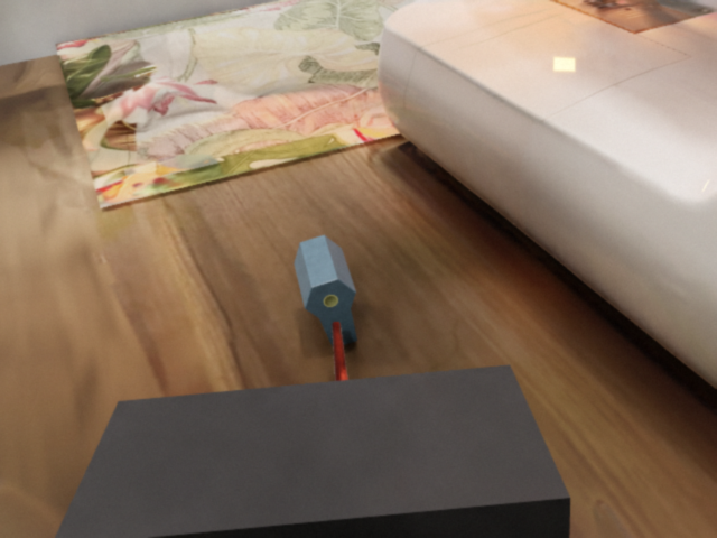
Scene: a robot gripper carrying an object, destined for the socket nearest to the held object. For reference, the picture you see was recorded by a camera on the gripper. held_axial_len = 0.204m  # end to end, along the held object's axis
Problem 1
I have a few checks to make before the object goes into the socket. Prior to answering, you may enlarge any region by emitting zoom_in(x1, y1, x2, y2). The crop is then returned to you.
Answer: zoom_in(270, 250, 390, 370)
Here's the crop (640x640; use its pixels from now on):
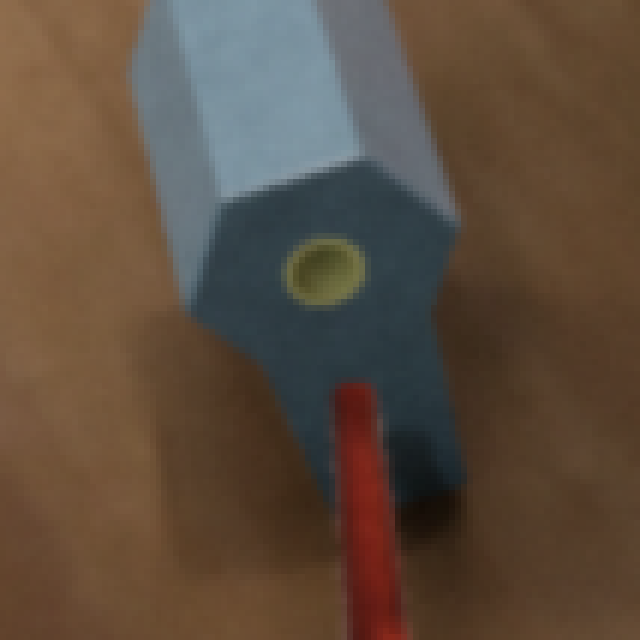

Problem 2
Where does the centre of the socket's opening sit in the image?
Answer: (324, 272)

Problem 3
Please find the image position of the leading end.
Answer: (352, 391)

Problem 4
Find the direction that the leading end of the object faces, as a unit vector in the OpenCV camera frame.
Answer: [-0.08, -0.61, 0.79]

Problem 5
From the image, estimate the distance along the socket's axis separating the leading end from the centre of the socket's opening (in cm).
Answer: 0.99

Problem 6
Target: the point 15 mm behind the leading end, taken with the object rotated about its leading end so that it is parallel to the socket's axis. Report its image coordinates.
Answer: (390, 523)

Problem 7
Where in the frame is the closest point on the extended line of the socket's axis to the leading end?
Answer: (347, 353)

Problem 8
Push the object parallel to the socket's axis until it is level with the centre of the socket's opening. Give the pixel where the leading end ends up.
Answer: (329, 310)

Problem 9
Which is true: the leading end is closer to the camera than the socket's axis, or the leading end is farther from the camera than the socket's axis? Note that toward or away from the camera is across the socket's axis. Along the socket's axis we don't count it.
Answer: farther

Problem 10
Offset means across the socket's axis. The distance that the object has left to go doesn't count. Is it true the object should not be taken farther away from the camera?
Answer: Yes

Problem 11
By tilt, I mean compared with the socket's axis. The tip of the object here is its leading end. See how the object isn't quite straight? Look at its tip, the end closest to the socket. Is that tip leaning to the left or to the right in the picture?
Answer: Right

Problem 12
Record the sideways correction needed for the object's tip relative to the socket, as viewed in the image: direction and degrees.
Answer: Left, 7°
